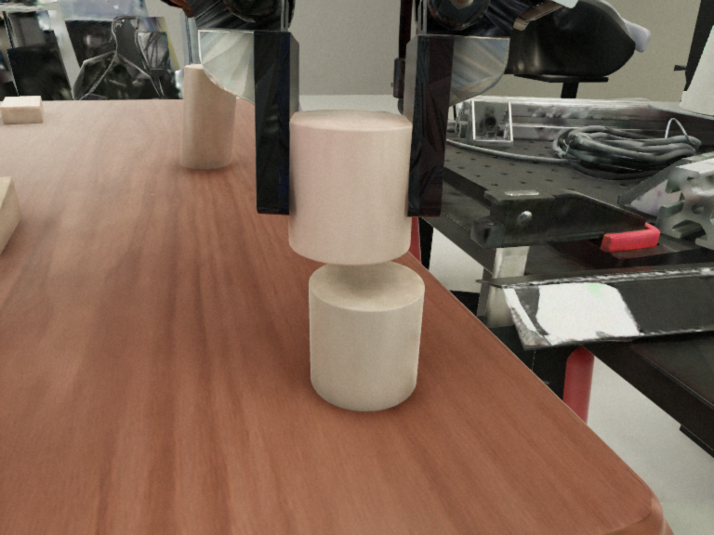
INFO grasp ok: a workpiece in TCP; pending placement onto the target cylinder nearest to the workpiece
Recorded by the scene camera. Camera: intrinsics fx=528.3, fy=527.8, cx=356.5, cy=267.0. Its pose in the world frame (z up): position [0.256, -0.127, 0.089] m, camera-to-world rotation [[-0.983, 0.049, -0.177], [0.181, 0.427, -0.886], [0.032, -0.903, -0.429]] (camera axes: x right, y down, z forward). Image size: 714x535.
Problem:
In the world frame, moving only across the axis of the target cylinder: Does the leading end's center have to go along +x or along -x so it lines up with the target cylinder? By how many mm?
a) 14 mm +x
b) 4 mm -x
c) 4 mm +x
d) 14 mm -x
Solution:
b
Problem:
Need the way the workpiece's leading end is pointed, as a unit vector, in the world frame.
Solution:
[0.01, 0.03, -1.00]
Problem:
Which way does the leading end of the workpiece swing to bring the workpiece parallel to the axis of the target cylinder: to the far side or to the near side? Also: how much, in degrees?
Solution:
Far side, 2°
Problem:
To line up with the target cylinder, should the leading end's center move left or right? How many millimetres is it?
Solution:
Right, 4 mm
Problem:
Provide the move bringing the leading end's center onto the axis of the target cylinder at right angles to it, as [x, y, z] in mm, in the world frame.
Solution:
[-4.4, 1.0, 0.0]
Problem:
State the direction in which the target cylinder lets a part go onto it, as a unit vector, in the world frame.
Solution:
[0.00, 0.00, -1.00]
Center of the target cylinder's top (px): [366, 280]
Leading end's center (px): [349, 242]
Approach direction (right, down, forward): [-0.03, 0.90, 0.43]
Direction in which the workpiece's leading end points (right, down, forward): [-0.03, 0.92, 0.40]
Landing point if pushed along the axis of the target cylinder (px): [348, 279]
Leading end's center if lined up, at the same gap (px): [368, 243]
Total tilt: 2°
